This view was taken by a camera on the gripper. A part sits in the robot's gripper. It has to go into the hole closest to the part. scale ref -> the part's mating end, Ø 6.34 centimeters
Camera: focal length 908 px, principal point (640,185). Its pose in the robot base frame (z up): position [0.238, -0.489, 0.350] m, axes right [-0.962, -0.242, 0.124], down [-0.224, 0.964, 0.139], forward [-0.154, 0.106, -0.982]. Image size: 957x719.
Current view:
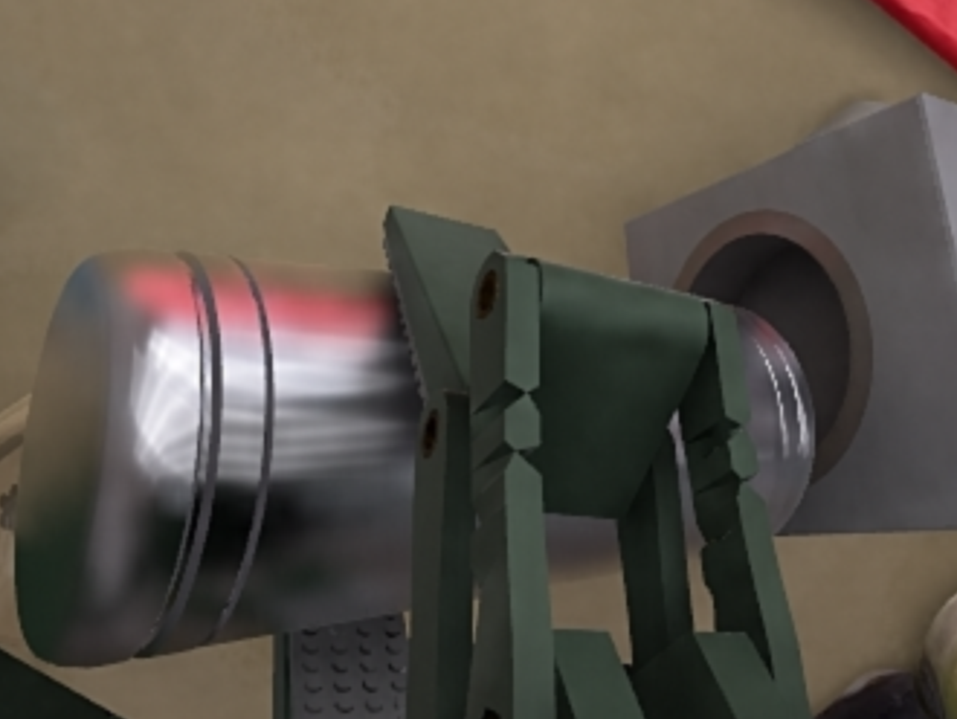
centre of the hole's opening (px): (755,348)
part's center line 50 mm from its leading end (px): (575,429)
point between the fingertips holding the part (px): (382,370)
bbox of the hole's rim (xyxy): [677, 233, 850, 469]
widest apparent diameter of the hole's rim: 237 px
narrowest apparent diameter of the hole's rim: 173 px
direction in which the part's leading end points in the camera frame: [0.74, 0.15, 0.66]
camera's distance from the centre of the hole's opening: 26.7 cm
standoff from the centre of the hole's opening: 19 mm
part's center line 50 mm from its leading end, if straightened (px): (570,434)
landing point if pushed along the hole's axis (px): (772,421)

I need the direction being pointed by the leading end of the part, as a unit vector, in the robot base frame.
[-0.85, 0.03, -0.53]

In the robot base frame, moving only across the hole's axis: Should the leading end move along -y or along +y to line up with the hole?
-y

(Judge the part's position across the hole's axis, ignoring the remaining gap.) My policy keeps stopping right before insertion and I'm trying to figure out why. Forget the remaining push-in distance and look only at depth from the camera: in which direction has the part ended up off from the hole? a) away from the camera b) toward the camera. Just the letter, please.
b

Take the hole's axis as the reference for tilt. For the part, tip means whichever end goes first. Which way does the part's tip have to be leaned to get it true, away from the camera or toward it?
Toward

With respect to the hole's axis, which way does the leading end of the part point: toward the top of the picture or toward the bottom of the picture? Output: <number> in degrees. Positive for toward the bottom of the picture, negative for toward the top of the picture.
1

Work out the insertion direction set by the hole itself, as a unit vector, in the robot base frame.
[-0.86, 0.00, -0.51]

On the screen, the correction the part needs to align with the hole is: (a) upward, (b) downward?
(a) upward

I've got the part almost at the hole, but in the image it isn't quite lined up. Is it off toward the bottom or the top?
bottom
